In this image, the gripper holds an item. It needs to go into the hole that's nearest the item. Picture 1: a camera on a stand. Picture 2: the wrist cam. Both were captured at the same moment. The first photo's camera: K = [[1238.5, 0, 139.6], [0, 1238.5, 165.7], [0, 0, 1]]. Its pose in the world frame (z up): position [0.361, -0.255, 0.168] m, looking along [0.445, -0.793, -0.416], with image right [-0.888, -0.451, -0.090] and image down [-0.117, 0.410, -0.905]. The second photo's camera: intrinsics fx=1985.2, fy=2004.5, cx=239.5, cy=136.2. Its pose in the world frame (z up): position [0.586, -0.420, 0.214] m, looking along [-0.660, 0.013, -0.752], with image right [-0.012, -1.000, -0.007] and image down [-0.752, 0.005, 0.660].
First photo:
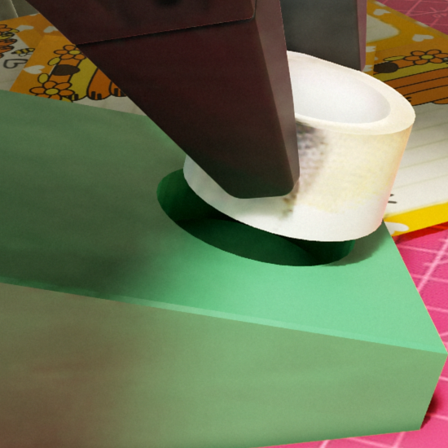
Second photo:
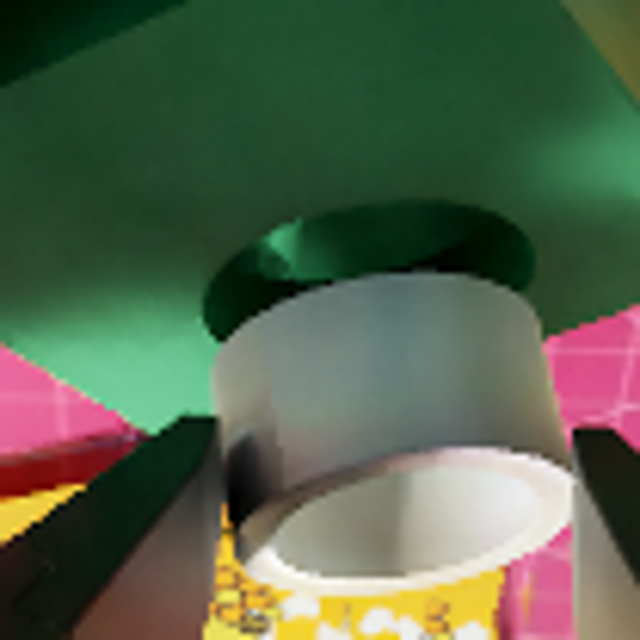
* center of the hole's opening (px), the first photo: [256, 212]
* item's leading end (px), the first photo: [282, 189]
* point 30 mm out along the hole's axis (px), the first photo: [302, 52]
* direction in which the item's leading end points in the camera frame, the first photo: [-0.20, 0.89, 0.41]
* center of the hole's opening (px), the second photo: [369, 290]
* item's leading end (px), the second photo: [375, 358]
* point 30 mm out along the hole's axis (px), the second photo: [420, 565]
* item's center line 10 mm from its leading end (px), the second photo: [391, 446]
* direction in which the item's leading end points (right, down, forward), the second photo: [-0.13, -0.82, 0.55]
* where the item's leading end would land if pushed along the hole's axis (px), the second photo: [365, 306]
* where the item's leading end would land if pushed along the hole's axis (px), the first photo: [273, 220]
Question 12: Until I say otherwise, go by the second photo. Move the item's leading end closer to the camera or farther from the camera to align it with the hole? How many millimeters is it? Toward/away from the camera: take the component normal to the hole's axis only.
3 mm closer
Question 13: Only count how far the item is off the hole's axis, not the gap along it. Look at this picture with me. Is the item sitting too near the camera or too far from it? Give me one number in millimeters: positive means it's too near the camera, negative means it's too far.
-3 mm
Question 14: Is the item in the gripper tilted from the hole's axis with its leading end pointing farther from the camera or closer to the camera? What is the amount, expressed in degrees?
1° farther
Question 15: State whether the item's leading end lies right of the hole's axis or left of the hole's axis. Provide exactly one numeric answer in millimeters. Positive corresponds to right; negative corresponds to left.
-1
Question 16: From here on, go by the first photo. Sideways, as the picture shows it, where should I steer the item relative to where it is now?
Further left
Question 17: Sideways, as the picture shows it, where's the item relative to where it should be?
Too far right
